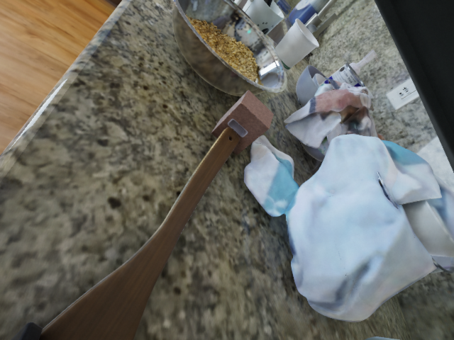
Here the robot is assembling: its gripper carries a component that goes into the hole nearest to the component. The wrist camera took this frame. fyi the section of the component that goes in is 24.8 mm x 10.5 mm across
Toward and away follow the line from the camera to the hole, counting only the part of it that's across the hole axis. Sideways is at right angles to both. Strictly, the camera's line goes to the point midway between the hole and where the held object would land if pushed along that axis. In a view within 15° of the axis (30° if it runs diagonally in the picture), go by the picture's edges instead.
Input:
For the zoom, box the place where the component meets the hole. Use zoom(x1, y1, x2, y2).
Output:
zoom(160, 90, 260, 190)
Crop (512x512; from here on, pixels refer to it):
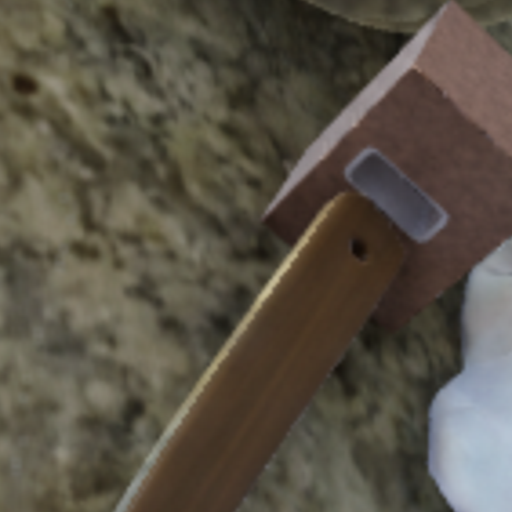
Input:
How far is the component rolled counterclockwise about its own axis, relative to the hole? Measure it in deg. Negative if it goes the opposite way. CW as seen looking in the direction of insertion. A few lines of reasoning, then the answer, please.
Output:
Across its leading end, its midline runs from (351, 196) to (392, 246)
Matched to the hole, that would run from (348, 199) to (395, 244)
So it's rolled about 8° clockwise
=> -8
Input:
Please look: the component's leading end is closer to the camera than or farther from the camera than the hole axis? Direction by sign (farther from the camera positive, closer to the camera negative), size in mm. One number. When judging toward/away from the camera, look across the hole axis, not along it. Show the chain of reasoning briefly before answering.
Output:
Leading end at (372, 221), hole at (395, 196)
Gap along the axis ≈ 1.9 mm
Pushed straight in, it lands at (373, 218)
Its miss has a component of 29.7 px farther from the camera
Scale that way ≈ 3.19 px/mm
Offset = 29.7 / 3.19 = 9.3 mm
=> 9.3
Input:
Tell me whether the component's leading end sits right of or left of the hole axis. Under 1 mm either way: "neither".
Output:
Left
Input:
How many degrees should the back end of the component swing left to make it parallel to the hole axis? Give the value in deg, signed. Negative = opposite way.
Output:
-4
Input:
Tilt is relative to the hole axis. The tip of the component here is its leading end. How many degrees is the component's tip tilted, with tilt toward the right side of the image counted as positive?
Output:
4°
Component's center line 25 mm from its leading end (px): (339, 270)
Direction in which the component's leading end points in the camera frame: [0.35, -0.60, 0.72]
